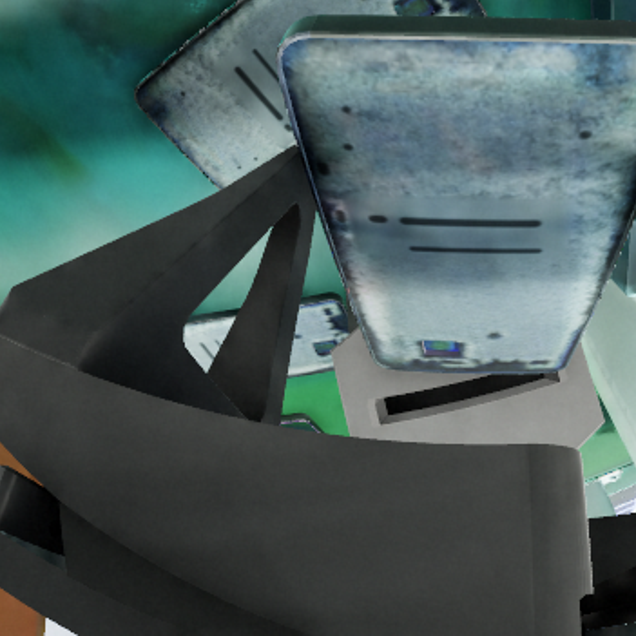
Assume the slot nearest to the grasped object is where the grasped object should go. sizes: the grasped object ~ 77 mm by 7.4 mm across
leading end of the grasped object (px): [470, 366]
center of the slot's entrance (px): [468, 393]
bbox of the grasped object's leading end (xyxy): [386, 355, 555, 374]
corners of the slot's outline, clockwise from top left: [373, 399], [553, 356], [560, 381], [380, 425]
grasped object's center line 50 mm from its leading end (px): [472, 316]
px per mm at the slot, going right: 2.3
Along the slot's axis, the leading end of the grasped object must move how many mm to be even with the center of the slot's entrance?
Can't tell exactly from nearly end-on: roughly 2 to 28 mm. A side view would settle it.
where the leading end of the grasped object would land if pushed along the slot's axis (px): [468, 364]
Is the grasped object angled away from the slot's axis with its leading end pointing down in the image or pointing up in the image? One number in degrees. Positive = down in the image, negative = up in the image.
22
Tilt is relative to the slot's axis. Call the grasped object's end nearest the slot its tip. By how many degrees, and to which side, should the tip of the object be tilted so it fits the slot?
2° to the left
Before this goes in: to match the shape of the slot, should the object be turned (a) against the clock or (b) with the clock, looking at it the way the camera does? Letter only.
a
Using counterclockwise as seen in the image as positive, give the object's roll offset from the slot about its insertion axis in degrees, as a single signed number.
-16
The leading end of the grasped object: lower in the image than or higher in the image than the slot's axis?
higher
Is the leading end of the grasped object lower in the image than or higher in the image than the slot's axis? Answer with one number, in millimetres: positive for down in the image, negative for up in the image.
-13.6
